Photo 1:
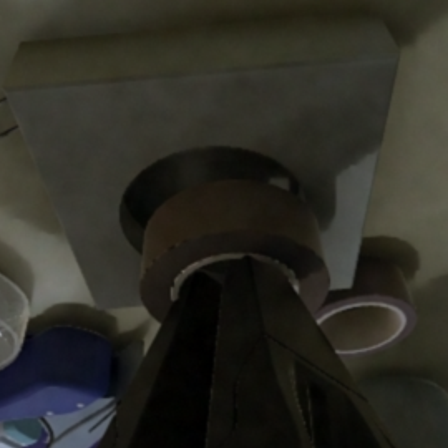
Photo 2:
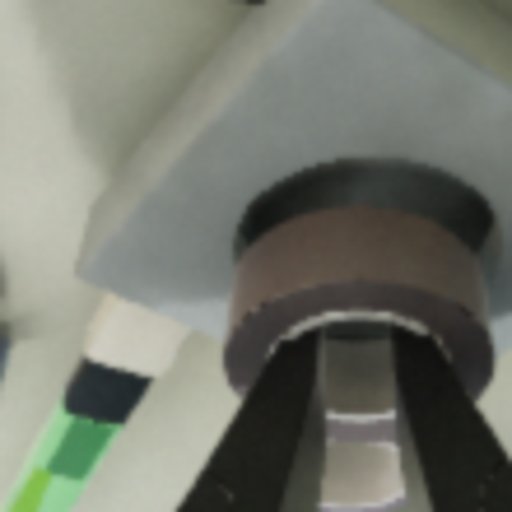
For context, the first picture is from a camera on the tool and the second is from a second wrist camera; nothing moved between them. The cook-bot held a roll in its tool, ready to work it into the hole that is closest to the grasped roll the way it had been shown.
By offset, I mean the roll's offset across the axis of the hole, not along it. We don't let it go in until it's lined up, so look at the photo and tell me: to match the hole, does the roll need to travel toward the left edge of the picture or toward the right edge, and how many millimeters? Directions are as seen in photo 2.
Toward the right edge, 1.8 mm

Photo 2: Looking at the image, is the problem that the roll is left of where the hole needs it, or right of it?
It's left of it.

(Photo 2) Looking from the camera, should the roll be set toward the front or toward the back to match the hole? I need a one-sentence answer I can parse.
It should be set toward the front.

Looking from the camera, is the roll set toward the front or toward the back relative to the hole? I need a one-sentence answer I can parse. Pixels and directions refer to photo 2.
It is set toward the back.
